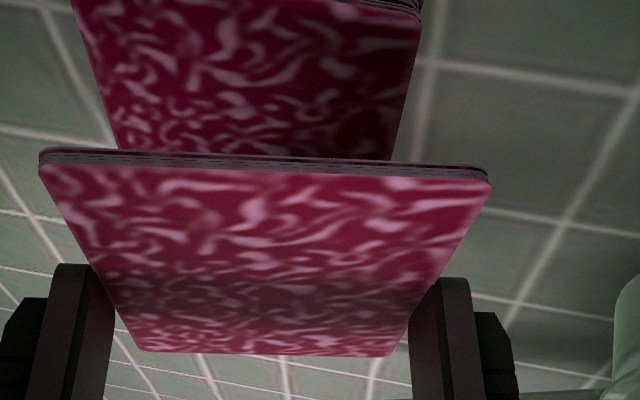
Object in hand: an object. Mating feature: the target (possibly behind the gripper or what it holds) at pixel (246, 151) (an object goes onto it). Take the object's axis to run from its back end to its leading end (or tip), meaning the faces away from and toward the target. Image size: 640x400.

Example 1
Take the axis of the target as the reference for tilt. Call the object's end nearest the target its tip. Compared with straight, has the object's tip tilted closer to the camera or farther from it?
Closer to the camera.
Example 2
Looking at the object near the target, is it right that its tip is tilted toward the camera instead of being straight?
Yes
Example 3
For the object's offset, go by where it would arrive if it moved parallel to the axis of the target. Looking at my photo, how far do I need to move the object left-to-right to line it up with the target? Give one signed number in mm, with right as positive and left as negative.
-10 mm
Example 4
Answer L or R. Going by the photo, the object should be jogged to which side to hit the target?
L
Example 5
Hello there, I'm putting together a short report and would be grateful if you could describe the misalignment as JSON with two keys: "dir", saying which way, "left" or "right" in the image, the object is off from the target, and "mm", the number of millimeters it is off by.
{"dir": "right", "mm": 10}
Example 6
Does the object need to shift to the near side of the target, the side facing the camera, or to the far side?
far
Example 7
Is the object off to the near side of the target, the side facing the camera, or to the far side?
near
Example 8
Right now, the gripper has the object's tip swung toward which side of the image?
Left
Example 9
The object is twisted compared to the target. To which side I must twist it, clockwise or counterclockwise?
Counterclockwise
